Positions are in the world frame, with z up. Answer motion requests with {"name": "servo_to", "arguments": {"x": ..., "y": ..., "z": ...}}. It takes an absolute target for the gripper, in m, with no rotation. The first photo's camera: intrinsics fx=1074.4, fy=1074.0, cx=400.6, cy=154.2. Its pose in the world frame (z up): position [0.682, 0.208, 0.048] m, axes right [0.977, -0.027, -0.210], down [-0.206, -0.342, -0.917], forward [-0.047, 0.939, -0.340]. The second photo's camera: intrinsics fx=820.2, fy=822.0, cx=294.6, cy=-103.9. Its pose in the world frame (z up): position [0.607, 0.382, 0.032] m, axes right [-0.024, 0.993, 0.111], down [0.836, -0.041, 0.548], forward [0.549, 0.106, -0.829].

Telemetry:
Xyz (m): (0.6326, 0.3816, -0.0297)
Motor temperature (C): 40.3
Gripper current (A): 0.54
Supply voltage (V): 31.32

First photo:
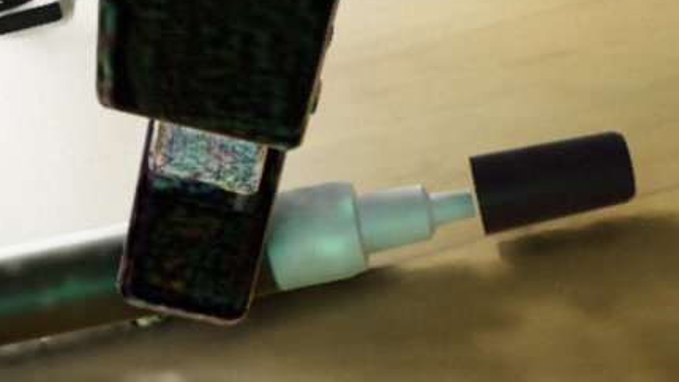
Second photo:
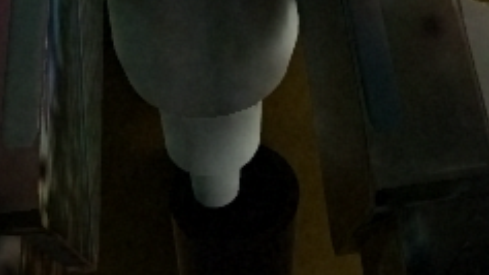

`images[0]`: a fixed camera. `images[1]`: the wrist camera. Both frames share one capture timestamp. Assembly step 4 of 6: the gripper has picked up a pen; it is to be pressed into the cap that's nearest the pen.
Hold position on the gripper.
{"name": "servo_to", "arguments": {"x": 0.6326, "y": 0.3816, "z": -0.0297}}
